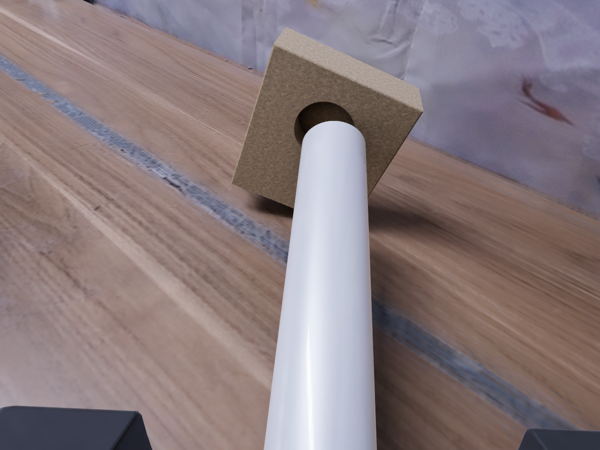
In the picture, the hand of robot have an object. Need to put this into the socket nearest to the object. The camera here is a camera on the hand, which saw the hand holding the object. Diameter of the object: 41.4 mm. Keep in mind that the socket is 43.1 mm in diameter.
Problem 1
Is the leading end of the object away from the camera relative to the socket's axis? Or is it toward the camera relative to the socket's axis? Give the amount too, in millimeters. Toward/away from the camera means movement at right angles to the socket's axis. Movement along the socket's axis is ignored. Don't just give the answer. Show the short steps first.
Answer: Leading end at (333, 145), socket at (324, 131)
Gap along the axis ≈ 21.1 mm
Pushed straight in, it lands at (336, 131)
Its miss has a component of 2.7 px toward the camera
Scale that way ≈ 1.32 px/mm
Offset = 2.7 / 1.32 = 2.0 mm
Answer: Toward, 2.0 mm

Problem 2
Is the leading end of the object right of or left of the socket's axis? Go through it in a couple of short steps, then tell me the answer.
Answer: Leading end at (333, 145), socket at (324, 131)
Gap along the axis ≈ 21.1 mm
Pushed straight in, it lands at (336, 131)
Its miss has a component of 12.0 px right
Scale that way ≈ 1.43 px/mm
Offset = 12.0 / 1.43 = 8.4 mm
Answer: Right

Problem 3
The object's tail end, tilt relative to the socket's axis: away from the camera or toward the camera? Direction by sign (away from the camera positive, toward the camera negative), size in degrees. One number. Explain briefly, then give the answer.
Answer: If it were straight, the object would be seen about 29° from end-on
It's seen about 39° from end-on
Its tail end leans 39 - 29 = 10° away from the camera, so its leading end points toward the camera
Answer: 10

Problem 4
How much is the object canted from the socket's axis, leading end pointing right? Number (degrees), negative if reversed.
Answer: -6
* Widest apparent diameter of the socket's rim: 61 px
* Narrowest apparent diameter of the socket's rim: 56 px
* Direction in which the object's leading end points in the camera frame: [0.08, -0.78, 0.62]
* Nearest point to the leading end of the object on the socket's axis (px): (320, 145)
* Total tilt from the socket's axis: 12°
